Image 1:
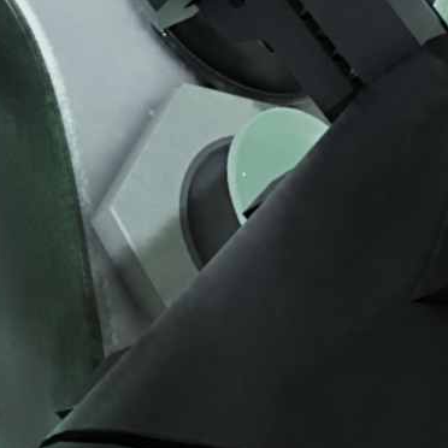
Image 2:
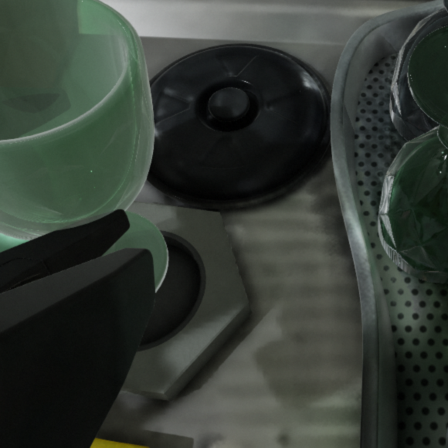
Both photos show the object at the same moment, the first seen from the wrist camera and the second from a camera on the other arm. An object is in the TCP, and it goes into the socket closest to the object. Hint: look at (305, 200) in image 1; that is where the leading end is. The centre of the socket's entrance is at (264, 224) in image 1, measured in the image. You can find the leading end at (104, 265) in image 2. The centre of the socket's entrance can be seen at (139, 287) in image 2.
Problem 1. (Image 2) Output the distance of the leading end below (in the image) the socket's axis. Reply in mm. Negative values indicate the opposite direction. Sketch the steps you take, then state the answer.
Leading end at (104, 265), socket at (139, 287)
Gap along the axis ≈ 34.4 mm
Pushed straight in, it lands at (123, 289)
Its miss has a component of 2.3 px down in the image
Scale that way ≈ 1.69 px/mm
Offset = 2.3 / 1.69 = 1.4 mm
Final answer: 1.4

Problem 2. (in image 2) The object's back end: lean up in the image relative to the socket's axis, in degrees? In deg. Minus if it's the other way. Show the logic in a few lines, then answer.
Leading end at (104, 265)
50 mm back along its center line: (82, 216)
If it were straight, that would be at (69, 222)
The difference has a component of 7.7 px up in the image
At about 1.99 px/mm, that's 7.7 / 1.99 = 3.9 mm
Its back end leans asin(3.9 / 50) = 4° that way, so its leading end points down in the image
Final answer: 4

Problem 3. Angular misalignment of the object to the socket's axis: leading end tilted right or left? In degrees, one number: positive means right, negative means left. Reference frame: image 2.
-5
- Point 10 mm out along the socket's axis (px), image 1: (280, 216)
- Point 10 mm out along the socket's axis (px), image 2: (135, 281)
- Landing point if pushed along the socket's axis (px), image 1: (246, 228)

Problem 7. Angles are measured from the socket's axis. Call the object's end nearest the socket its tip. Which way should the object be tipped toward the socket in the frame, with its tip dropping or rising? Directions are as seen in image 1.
rising

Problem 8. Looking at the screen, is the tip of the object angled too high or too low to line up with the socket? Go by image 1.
Too low

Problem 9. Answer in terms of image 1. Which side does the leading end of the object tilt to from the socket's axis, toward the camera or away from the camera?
Toward

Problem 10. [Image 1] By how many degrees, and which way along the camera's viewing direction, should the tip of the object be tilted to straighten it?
6° away from the camera
